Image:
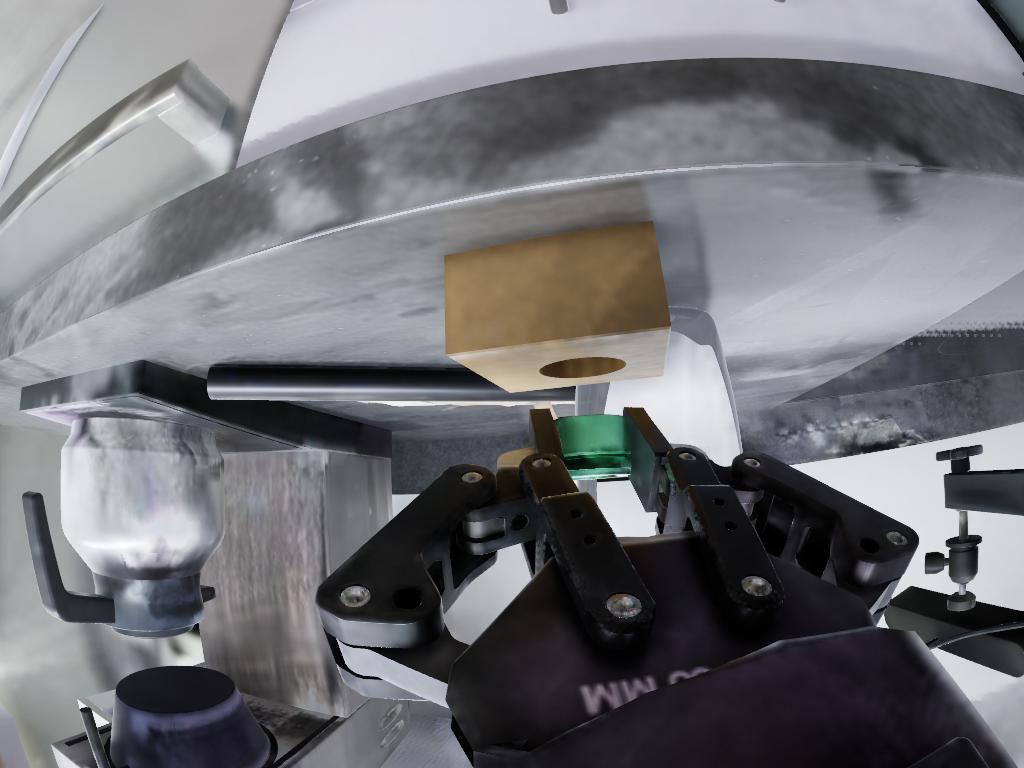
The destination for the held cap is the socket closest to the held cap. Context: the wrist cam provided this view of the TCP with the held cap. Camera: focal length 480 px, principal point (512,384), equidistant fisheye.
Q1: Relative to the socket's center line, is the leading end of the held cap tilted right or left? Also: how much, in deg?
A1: right, 1°
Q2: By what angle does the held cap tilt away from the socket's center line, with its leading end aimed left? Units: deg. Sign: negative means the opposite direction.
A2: -1
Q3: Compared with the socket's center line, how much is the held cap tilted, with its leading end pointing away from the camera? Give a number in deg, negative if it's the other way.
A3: 3
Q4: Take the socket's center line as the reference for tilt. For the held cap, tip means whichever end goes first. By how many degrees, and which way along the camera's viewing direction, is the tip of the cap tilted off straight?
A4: 3° away from the camera
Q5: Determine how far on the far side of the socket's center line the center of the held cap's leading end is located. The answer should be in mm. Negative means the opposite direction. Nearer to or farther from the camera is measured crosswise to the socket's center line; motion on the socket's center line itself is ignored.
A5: -5.1
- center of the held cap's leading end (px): (587,421)
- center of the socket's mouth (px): (582,368)
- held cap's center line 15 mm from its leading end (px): (589,463)
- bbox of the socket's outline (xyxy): [539, 357, 626, 378]
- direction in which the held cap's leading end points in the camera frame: [-0.03, -0.97, 0.25]
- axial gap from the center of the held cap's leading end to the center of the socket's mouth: 20.8 mm
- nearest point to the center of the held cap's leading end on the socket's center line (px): (587,423)
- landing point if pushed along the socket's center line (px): (582,365)
